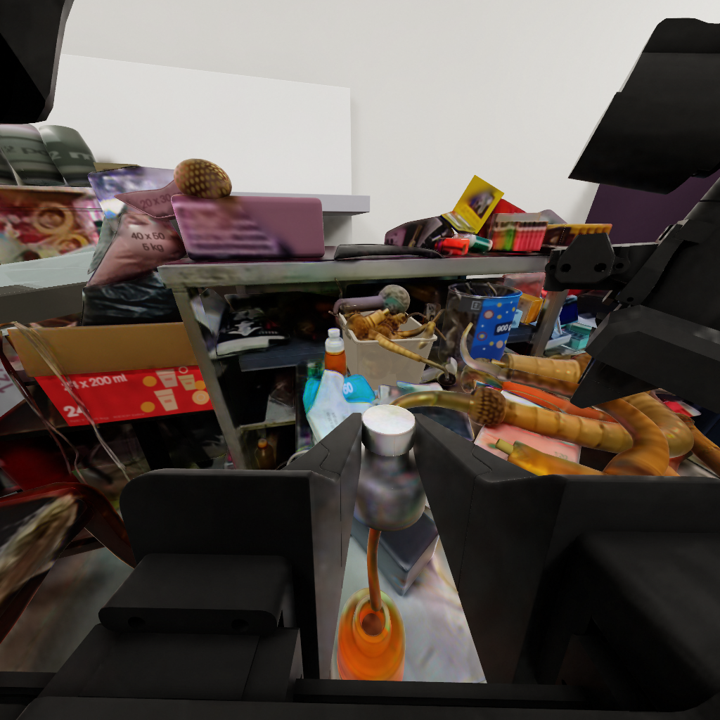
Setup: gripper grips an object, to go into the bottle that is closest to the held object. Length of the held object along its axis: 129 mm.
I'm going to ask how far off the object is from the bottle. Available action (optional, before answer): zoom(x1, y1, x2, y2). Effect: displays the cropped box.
zoom(340, 550, 450, 660)
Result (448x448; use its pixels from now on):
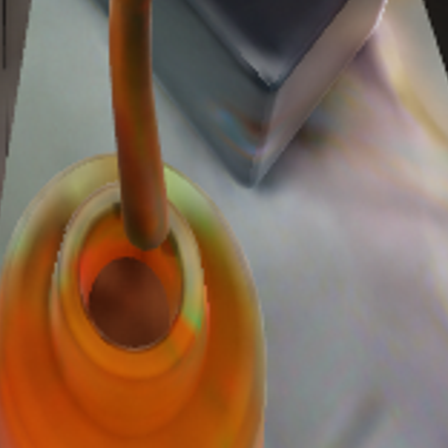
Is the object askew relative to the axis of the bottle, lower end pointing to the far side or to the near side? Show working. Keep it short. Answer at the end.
If it were straight, the object would be seen about 18° from end-on
It's seen about 26° from end-on
Its rear end leans 26 - 18 = 8° to the far side, so its lower end points to the near side
So: near side
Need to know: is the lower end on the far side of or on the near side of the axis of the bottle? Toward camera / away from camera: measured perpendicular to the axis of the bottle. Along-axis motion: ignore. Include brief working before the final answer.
Lower end at (145, 224), bottle at (130, 273)
Gap along the axis ≈ 1.2 mm
Pushed straight in, it lands at (145, 227)
Its miss has a component of 47.5 px to the far side
Scale that way ≈ 9.41 px/mm
Offset = 47.5 / 9.41 = 5.0 mm
So: far side
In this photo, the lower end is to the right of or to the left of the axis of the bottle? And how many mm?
1.7 mm right
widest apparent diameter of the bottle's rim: 142 px
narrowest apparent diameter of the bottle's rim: 102 px
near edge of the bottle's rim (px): (125, 347)
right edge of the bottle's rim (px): (183, 282)
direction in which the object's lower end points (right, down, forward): [-0.01, 0.94, 0.34]
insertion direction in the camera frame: [0.00, 0.88, 0.47]
